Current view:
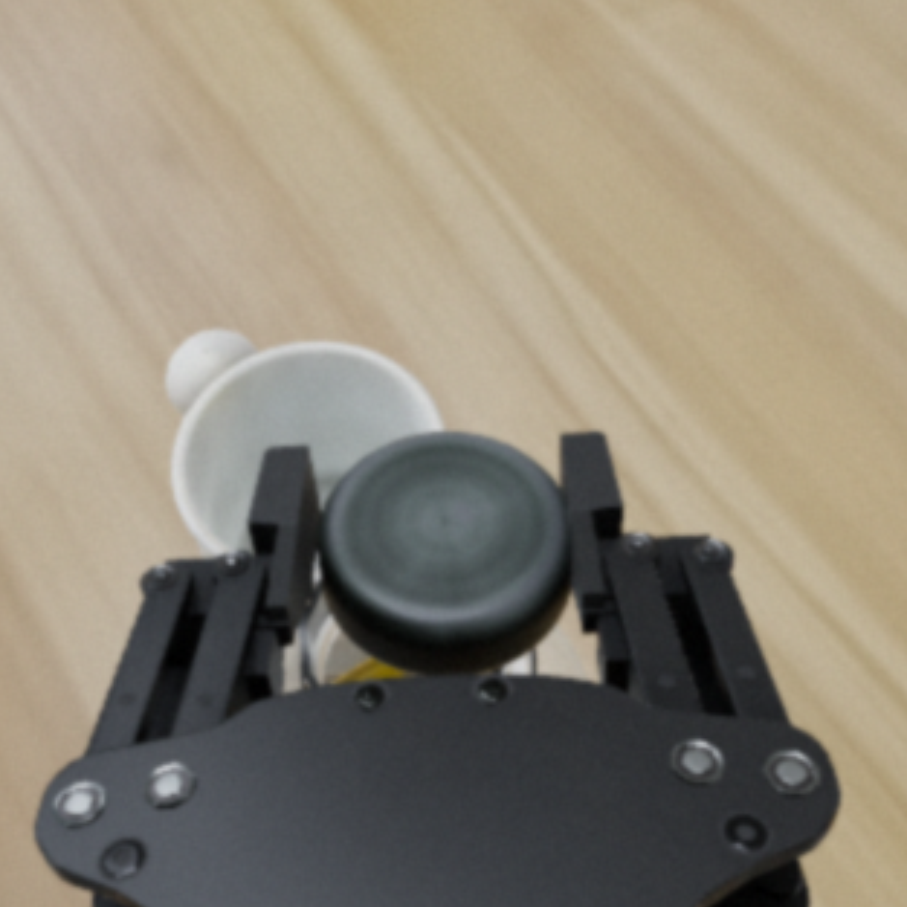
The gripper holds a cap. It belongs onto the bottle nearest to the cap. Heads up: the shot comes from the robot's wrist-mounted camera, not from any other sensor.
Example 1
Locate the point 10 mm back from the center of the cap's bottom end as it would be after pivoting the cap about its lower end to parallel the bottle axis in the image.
[445, 541]

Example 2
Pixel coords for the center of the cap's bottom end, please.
[447, 567]

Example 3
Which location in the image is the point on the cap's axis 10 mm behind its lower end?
[446, 531]

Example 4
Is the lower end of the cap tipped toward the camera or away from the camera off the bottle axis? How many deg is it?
10° toward

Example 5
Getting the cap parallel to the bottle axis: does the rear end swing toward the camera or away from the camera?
Toward

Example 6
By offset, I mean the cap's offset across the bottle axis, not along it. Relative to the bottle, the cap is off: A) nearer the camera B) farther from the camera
B

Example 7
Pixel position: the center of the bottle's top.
[404, 634]

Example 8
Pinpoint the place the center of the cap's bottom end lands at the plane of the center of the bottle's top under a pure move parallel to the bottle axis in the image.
[447, 581]

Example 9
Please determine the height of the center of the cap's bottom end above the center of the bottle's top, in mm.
6.0
